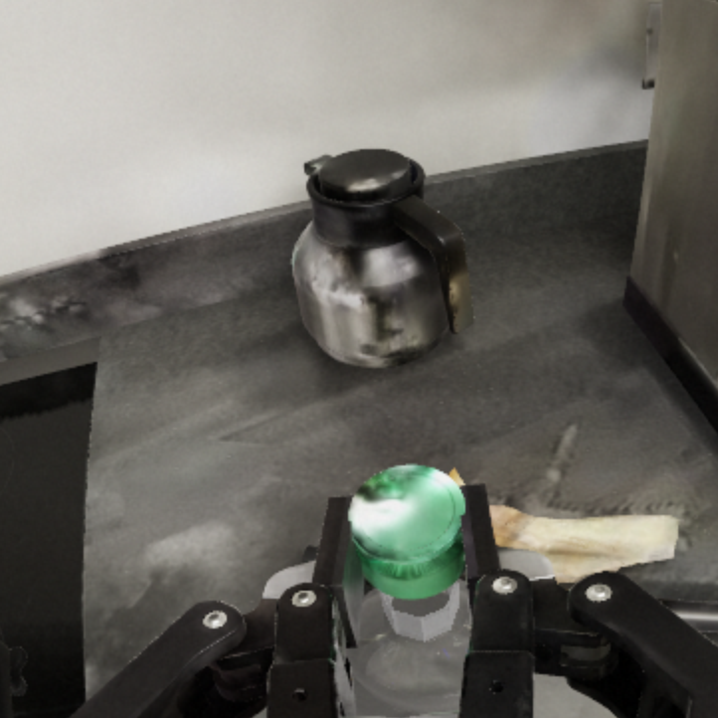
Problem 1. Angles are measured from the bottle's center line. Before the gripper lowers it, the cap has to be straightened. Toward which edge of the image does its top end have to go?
Right
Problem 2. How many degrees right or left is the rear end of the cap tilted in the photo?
3° left.
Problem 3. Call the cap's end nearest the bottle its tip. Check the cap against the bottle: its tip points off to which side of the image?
Right
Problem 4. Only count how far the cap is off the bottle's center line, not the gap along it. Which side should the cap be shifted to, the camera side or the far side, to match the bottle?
The far side, 6.0 mm.
